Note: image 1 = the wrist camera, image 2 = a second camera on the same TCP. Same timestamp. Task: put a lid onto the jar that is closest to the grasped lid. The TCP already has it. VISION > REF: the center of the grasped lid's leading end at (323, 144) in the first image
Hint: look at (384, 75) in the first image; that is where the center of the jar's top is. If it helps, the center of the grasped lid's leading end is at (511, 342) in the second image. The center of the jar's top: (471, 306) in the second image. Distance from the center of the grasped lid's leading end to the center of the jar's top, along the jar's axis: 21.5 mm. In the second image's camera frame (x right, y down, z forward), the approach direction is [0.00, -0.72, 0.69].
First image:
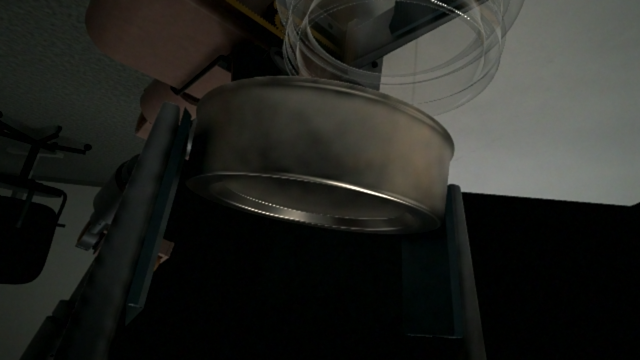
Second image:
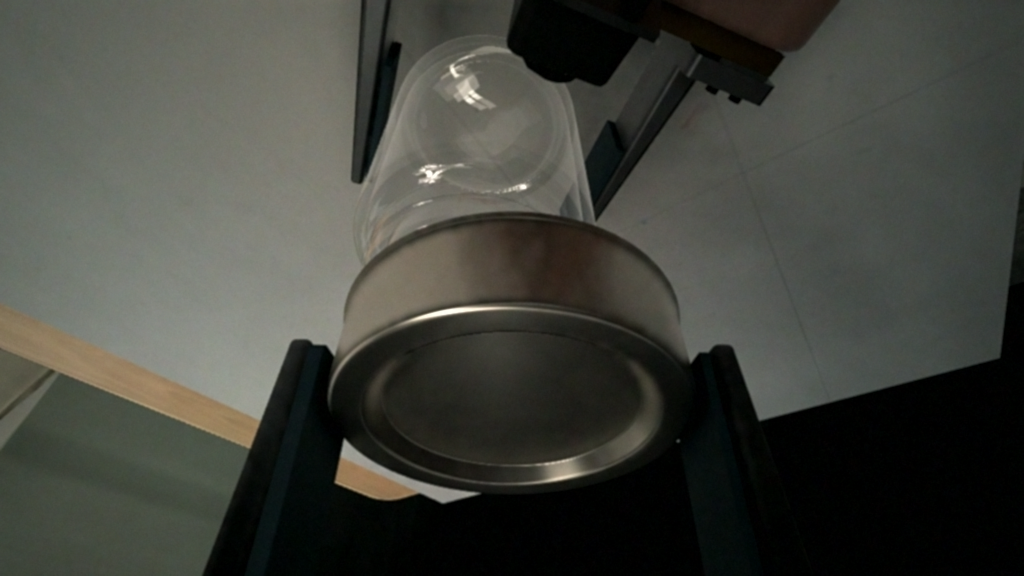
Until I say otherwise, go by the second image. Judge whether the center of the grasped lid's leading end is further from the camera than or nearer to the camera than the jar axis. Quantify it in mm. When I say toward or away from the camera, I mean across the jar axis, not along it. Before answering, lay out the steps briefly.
The second image: leading end at (511, 342), jar at (471, 306)
The first image: leading end at (323, 144), jar at (384, 75)
Let g be the gap along the axis, d the offset away from the second image's camera, and s the offset to the right in the second image
s ≈ 10.4 mm
In the second image it looks 7.4 mm out along the axis: 0.75 g + 0.66 d - 0.03 s = 7.4
In the first image it looks 20.9 mm out along the axis: 0.83 g - 0.48 d - 0.3 s = 20.9
Solving: g = 21.5 mm, d = -12.8 mm
Answer: Nearer, 12.8 mm
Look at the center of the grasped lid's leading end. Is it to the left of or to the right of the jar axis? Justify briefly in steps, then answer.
Leading end at (511, 342), jar at (471, 306)
Gap along the axis ≈ 21.5 mm
Pushed straight on, it lands at (511, 275)
Its miss has a component of 38.9 px to the right
Scale that way ≈ 3.73 px/mm
Offset = 38.9 / 3.73 = 10.4 mm
Answer: Right
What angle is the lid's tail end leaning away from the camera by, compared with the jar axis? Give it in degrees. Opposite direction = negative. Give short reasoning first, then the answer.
Leading end at (511, 342)
20 mm back along its center line: (511, 423)
If it were straight, that would be at (511, 424)
The difference has a component of 1.0 px nearer to the camera
At about 2.44 px/mm, that's 1.0 / 2.44 = 0.4 mm
Its tail end leans asin(0.4 / 20) = 1° that way, so its leading end points further from the camera
Answer: -1
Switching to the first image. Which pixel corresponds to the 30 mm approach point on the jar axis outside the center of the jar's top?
(373, 170)
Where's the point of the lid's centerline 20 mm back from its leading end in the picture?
(312, 209)
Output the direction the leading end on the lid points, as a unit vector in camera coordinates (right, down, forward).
[0.16, -0.95, 0.25]
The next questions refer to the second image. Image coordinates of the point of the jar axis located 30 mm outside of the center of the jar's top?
(463, 403)
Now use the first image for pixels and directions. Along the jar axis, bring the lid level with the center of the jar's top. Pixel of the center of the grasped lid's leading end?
(333, 81)
